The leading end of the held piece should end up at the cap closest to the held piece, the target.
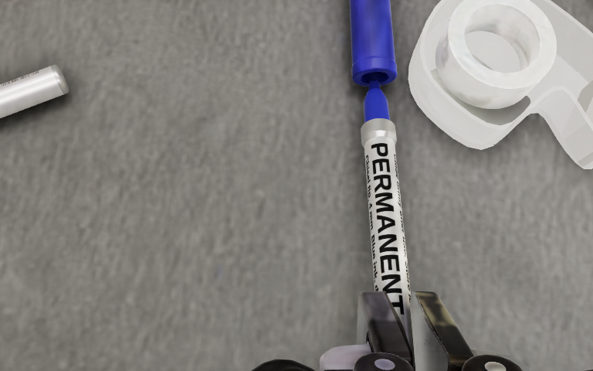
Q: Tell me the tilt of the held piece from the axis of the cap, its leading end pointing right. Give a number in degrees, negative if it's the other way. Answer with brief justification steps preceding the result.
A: Leading end at (373, 79)
50 mm back along its center line: (384, 197)
If it were straight, that would be at (382, 217)
The difference has a component of 2.8 px right
At about 3.13 px/mm, that's 2.8 / 3.13 = 0.9 mm
Its back end leans asin(0.9 / 50) = 1° that way, so its leading end points left
So: -1

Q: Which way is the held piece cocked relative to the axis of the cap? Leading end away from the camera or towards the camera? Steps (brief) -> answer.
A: If it were straight, the held piece would be seen about 66° from end-on
It's seen about 46° from end-on
Its back end leans 66 - 46 = 20° towards the camera, so its leading end points away from the camera
So: Away

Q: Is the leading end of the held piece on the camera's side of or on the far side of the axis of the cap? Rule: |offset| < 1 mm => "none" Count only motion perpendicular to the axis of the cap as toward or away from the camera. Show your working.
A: Leading end at (373, 79), cap at (374, 78)
Gap along the axis ≈ 0.4 mm
Pushed straight in, it lands at (373, 78)
Its miss has a component of 0.2 px towards the camera
Scale that way ≈ 1.15 px/mm
Offset = 0.2 / 1.15 = 0.2 mm
So: none
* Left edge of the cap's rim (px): (361, 79)
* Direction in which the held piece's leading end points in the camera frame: [0.01, -0.83, 0.56]
